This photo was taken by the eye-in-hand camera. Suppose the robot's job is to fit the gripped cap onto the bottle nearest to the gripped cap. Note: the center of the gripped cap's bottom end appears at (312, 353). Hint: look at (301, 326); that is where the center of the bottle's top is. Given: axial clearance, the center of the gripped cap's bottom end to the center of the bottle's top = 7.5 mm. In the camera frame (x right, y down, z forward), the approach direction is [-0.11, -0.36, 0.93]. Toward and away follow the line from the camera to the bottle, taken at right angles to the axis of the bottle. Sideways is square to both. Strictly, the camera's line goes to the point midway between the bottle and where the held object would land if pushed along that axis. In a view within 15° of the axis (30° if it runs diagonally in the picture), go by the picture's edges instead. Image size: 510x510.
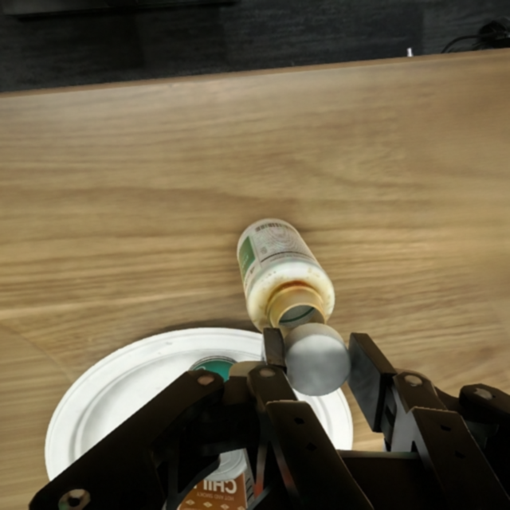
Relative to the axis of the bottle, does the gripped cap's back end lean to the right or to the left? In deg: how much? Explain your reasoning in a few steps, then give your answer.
Leading end at (312, 353)
10 mm back along its center line: (316, 365)
If it were straight, that would be at (318, 368)
The difference has a component of 0.0 px to the left
At about 2.56 px/mm, that's 0.0 / 2.56 = 0.0 mm
Its back end leans asin(0.0 / 10) = 0° that way
=> 0 deg
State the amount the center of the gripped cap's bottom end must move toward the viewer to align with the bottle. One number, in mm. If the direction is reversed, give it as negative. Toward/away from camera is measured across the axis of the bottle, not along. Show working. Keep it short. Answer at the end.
Leading end at (312, 353), bottle at (301, 326)
Gap along the axis ≈ 7.5 mm
Pushed straight on, it lands at (307, 343)
Its miss has a component of 18.5 px away from the viewer
Scale that way ≈ 1.96 px/mm
Offset = 18.5 / 1.96 = 9.4 mm
=> 9.4
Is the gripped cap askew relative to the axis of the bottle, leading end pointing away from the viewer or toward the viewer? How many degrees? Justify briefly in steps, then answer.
If it were straight, the gripped cap would be seen about 38° from end-on
It's seen about 28° from end-on
Its back end leans 38 - 28 = 10° toward the viewer, so its leading end points away from the viewer
=> Away, 10 deg
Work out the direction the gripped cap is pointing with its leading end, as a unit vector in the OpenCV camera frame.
[-0.04, -0.20, 0.98]
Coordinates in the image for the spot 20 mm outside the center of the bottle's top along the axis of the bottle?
(312, 354)
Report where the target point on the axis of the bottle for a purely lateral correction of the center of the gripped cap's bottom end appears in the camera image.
(305, 335)
